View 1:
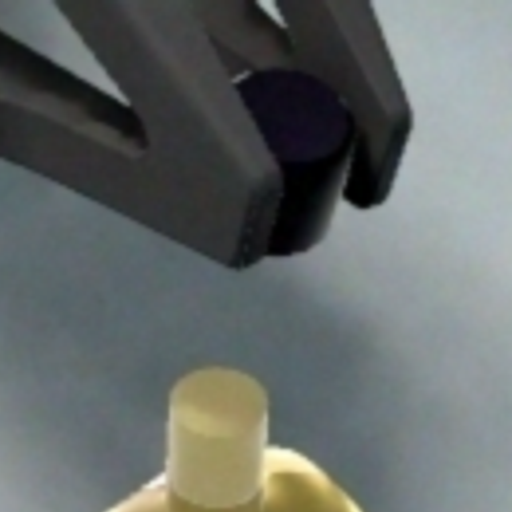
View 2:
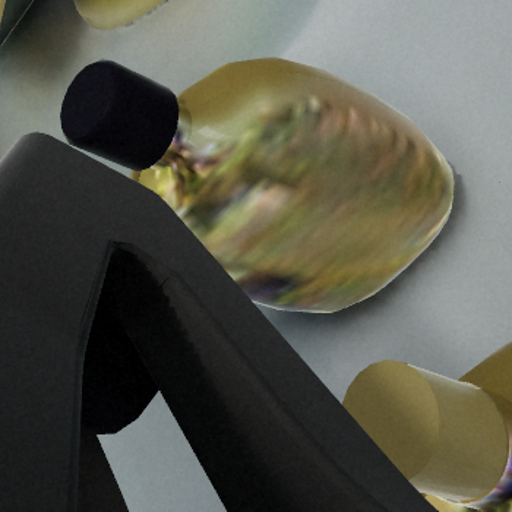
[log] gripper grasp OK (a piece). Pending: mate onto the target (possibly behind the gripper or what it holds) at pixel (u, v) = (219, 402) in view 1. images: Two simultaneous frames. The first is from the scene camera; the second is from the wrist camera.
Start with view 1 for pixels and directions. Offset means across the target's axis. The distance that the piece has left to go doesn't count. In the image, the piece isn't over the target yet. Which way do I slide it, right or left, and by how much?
Left, 3.9 mm

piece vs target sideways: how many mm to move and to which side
3.9 mm, left

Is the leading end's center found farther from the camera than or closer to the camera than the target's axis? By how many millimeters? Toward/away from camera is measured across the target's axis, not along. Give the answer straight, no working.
0.6 mm closer

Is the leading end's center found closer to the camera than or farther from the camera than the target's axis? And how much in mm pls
0.6 mm closer

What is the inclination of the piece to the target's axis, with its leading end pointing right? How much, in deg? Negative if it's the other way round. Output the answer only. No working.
-6

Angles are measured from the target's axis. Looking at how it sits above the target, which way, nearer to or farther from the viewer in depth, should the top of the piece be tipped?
Away from the viewer

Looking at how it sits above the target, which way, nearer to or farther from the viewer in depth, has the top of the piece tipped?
Toward the viewer

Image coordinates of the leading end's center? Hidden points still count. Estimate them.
(265, 206)

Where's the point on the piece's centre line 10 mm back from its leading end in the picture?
(280, 141)

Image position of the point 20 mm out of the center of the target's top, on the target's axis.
(225, 272)

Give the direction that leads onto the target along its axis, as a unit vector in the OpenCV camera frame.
[-0.07, 0.62, 0.78]

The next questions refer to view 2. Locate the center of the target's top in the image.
(387, 420)

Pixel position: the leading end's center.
(129, 345)

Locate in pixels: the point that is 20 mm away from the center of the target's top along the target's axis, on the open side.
(245, 379)

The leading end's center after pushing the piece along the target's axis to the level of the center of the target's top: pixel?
(355, 411)

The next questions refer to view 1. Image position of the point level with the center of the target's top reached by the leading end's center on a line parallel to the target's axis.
(252, 407)
